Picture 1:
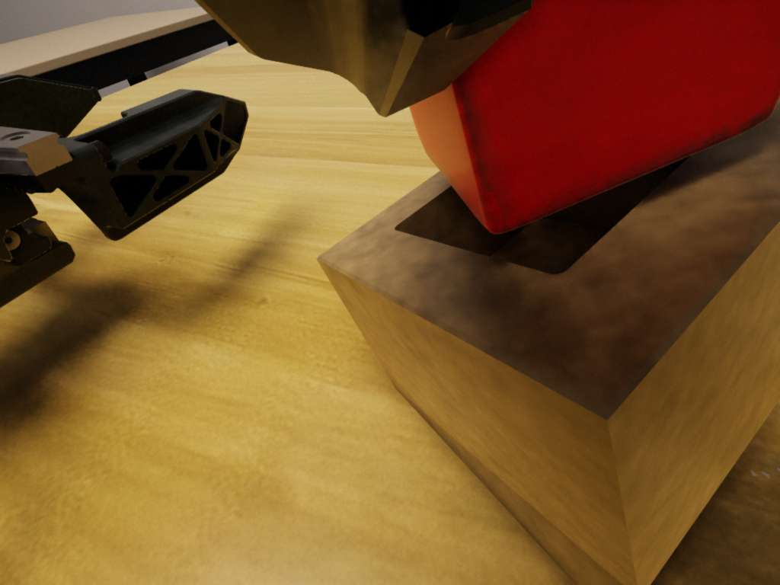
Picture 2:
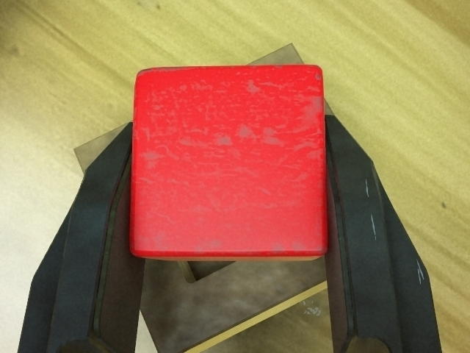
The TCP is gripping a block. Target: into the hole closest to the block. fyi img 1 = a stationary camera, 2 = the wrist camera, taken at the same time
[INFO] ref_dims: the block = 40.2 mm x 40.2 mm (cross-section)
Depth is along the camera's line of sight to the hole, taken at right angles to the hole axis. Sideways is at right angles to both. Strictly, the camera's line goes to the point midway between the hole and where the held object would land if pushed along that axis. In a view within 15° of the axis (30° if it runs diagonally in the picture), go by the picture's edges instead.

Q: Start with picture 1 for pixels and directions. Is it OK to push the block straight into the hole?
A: No. Swing the block's rear end 4° left and 5° away from the camera, pivoting on its leading end. Roll it 26° counterclockwise, as seen from its rear end. Move the block 5.4 mm left. Then push it straight in.
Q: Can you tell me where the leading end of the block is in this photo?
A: [557, 141]
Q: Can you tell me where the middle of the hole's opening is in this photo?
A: [533, 185]
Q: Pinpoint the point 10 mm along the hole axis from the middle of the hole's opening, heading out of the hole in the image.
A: [521, 134]
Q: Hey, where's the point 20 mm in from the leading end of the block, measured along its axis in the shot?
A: [544, 10]
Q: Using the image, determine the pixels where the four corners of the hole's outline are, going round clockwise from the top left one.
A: [391, 229], [518, 136], [720, 128], [559, 276]
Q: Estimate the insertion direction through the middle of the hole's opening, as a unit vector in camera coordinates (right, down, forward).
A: [0.39, 0.76, 0.52]
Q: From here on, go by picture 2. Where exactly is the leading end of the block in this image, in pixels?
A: [238, 187]
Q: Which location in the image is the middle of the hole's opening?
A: [223, 187]
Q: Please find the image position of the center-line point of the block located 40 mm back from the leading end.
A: [227, 157]
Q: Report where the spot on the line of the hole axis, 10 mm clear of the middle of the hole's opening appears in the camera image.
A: [218, 178]
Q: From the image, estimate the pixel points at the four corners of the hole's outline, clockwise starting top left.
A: [131, 158], [255, 98], [321, 218], [188, 285]
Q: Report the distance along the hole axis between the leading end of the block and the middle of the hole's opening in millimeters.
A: 6.6 mm
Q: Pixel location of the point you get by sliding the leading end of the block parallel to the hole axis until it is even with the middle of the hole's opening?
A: [240, 193]
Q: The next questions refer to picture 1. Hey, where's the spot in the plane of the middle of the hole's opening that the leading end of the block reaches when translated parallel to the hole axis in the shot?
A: [563, 176]
